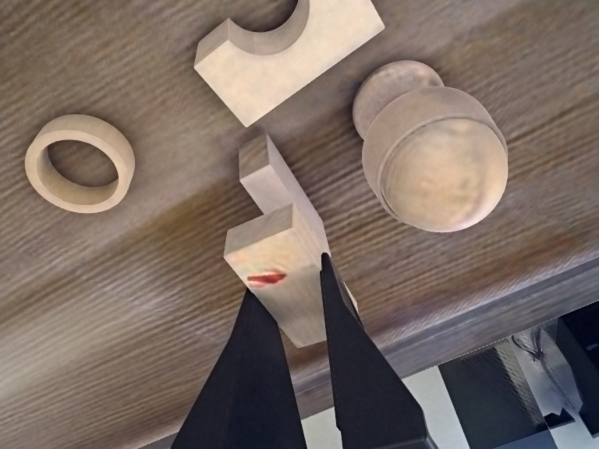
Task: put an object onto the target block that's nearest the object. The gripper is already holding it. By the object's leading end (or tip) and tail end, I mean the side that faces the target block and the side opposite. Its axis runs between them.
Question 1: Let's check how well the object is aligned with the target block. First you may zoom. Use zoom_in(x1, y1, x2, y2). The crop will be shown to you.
zoom_in(180, 120, 460, 400)
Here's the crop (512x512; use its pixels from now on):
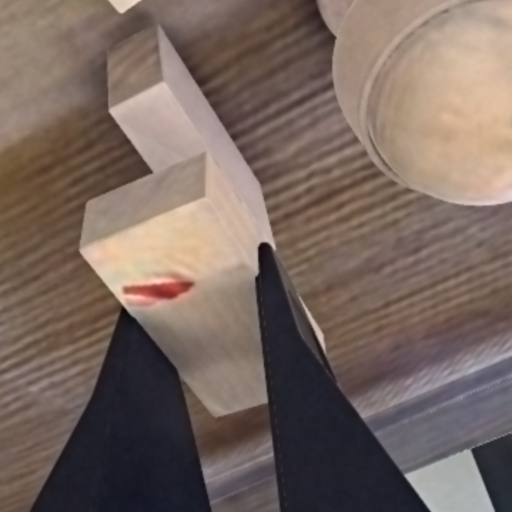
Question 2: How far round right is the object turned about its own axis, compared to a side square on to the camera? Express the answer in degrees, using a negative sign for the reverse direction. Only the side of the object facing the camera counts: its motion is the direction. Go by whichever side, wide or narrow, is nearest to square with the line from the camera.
-27.3
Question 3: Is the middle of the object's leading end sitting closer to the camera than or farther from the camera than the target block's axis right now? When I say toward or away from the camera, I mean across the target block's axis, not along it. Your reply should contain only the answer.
Farther
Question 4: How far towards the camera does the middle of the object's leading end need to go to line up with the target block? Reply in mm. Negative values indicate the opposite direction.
2
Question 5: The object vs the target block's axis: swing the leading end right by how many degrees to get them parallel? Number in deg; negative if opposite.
-6.3
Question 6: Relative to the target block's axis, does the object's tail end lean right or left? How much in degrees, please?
Left, 6.3°
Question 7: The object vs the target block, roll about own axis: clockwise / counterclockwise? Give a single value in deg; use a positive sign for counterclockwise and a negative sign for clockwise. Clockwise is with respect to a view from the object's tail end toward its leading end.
-0.8
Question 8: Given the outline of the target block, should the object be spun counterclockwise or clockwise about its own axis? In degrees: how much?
Counterclockwise, 0.8°
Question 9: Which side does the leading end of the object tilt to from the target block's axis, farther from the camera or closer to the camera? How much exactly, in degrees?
Closer, 1.4°
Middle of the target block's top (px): (198, 186)
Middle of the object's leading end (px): (210, 270)
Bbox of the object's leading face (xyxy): [81, 149, 324, 367]
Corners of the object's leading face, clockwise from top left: (81, 199), (208, 149), (324, 333), (213, 367)
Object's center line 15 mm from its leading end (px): (210, 322)
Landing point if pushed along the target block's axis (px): (200, 192)
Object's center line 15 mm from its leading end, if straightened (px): (217, 320)
